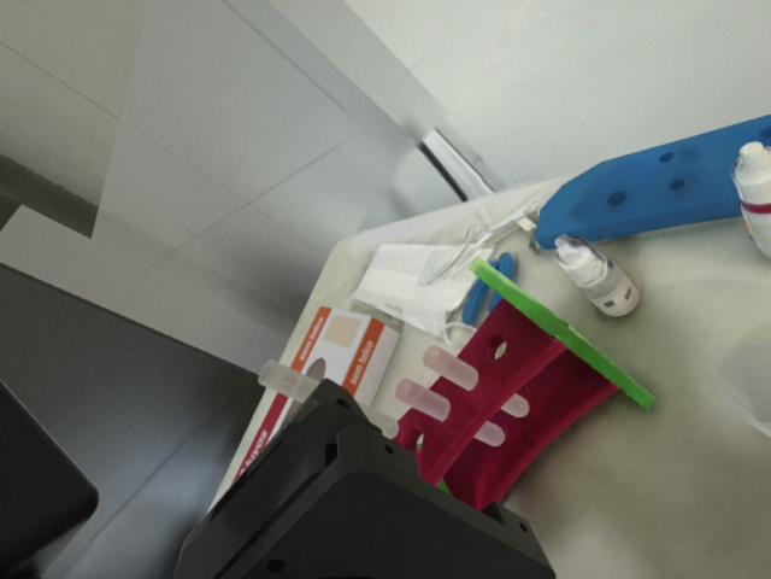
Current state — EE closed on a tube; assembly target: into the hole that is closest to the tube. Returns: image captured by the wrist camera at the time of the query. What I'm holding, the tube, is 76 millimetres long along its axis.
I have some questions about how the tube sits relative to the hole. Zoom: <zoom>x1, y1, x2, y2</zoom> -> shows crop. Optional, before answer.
<zoom>320, 370, 450, 500</zoom>
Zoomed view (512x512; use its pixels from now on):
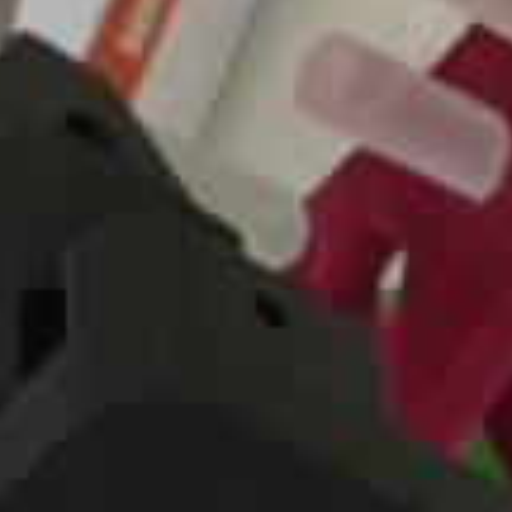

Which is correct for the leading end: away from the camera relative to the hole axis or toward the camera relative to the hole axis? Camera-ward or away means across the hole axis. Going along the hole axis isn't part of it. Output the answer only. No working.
away

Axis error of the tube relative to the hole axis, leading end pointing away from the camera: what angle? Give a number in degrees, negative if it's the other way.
-1
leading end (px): (296, 240)
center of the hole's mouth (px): (364, 271)
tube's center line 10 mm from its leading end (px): (239, 214)
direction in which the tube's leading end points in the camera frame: [0.72, 0.49, 0.48]
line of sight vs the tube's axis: 51 degrees
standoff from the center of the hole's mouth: 10.0 mm
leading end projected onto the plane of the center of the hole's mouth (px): (350, 264)
